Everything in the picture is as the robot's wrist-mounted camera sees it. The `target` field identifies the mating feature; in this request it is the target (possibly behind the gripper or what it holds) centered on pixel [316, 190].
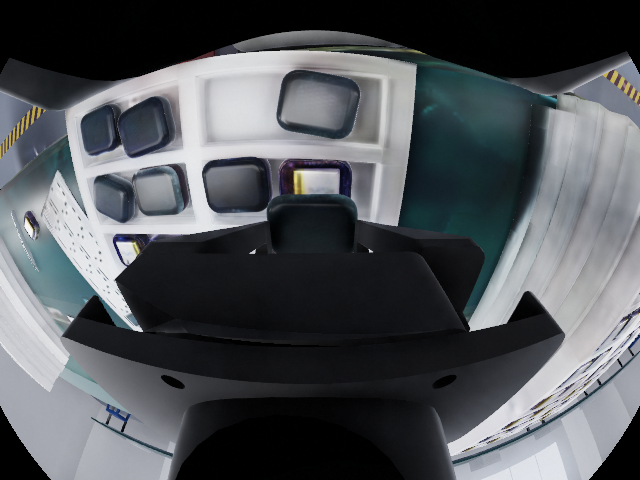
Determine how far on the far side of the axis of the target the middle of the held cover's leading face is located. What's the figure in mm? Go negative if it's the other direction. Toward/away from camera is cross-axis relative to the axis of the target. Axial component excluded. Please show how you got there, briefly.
Leading end at (312, 228), target at (316, 190)
Gap along the axis ≈ 36.0 mm
Pushed straight on, it lands at (314, 202)
Its miss has a component of 12.4 px away from the camera
Scale that way ≈ 1.46 px/mm
Offset = 12.4 / 1.46 = 8.5 mm
Answer: 8.5

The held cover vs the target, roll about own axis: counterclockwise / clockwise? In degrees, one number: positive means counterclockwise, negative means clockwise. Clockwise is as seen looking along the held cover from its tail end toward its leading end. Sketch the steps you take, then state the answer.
Across its leading end, its midline runs from (268, 229) to (357, 229)
Matched to the target, that would run from (268, 227) to (356, 230)
So it's rolled about 2° counterclockwise
Answer: 2

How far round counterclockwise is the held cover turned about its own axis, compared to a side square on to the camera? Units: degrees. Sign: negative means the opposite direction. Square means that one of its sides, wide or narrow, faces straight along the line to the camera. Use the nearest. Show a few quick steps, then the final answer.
Across its leading end, its midline runs from (268, 229) to (357, 229)
Square to the camera, that would run from (268, 222) to (356, 235)
So it's rolled about 9° counterclockwise
Answer: 9

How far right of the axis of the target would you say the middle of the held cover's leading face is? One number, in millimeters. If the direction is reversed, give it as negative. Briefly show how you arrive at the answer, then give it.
Leading end at (312, 228), target at (316, 190)
Gap along the axis ≈ 36.0 mm
Pushed straight on, it lands at (314, 202)
Its miss has a component of 0.6 px left
Scale that way ≈ 1.57 px/mm
Offset = 0.6 / 1.57 = 0.4 mm
Answer: -0.4
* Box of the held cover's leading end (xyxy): [264, 193, 358, 259]
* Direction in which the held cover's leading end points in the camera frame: [0.04, -0.52, 0.85]
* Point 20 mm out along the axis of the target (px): (315, 201)
